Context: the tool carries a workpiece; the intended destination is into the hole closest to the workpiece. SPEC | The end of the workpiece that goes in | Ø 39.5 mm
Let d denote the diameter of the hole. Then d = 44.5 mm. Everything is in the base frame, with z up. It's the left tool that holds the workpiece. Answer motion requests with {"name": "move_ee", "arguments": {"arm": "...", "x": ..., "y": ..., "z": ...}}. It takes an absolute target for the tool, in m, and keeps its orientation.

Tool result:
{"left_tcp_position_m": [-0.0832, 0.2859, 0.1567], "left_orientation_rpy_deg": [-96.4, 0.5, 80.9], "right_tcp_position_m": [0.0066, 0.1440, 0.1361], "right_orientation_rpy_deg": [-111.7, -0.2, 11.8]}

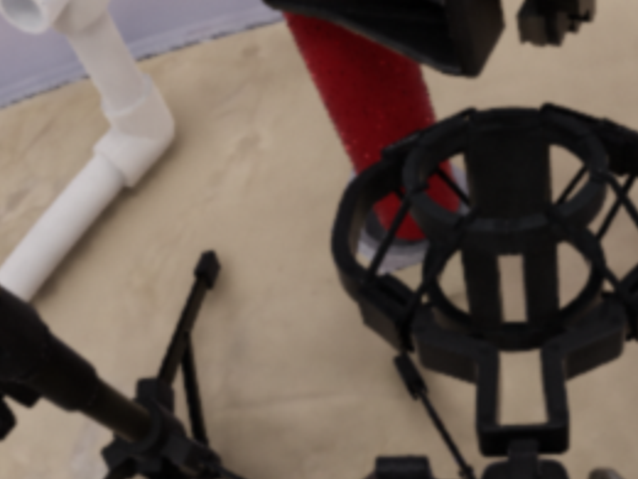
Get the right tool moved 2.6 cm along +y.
{"name": "move_ee", "arguments": {"arm": "right", "x": 0.0066, "y": 0.1700, "z": 0.1361}}
